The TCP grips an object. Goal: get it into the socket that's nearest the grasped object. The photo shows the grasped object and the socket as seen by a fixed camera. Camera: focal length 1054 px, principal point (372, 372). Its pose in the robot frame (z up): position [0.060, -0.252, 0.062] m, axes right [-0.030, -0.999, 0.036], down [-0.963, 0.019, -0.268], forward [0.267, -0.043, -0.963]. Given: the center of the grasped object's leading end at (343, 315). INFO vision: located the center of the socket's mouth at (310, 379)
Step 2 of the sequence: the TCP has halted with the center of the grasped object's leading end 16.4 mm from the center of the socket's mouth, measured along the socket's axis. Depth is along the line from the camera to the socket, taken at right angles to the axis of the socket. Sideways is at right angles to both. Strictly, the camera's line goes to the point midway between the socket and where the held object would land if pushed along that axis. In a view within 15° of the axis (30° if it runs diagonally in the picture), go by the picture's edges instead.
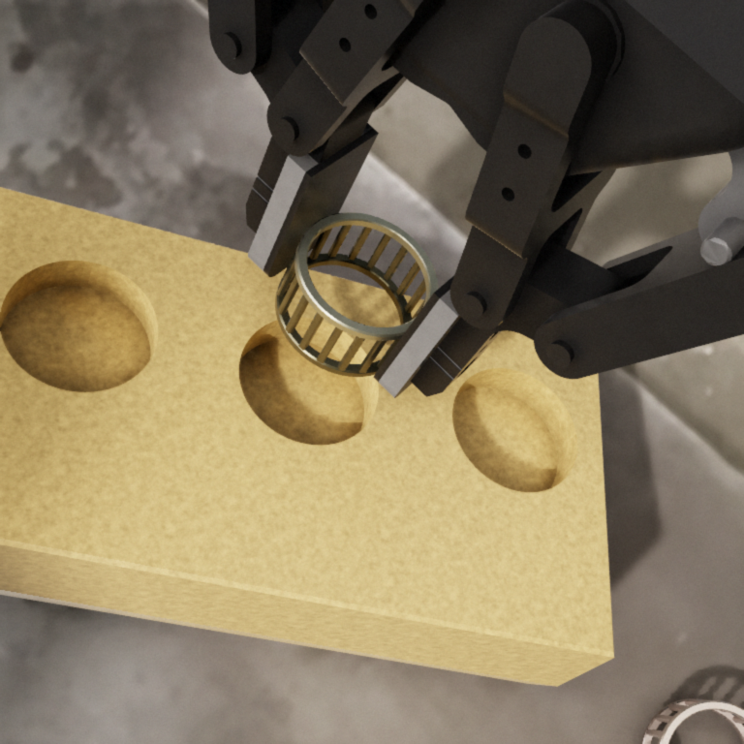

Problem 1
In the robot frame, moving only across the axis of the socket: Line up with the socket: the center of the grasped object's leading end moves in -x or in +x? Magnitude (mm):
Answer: -x, 8.0 mm
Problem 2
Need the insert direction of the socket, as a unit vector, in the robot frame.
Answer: [-0.24, 0.31, -0.92]
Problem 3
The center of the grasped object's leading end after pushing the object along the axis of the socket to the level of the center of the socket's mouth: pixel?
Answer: (322, 350)
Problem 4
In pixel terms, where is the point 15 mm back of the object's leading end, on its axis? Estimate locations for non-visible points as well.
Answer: (365, 279)
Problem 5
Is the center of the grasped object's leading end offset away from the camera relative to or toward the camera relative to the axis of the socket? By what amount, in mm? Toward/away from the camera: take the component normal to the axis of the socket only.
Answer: Away, 9.1 mm
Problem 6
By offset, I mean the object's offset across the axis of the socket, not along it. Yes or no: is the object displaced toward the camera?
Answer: No
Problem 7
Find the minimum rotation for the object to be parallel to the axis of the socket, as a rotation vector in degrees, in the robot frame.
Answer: [-1, -1, 0]
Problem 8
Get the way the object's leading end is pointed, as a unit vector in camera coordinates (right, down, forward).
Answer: [-0.34, 0.50, 0.80]
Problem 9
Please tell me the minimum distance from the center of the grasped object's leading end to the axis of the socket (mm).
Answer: 9.2 mm
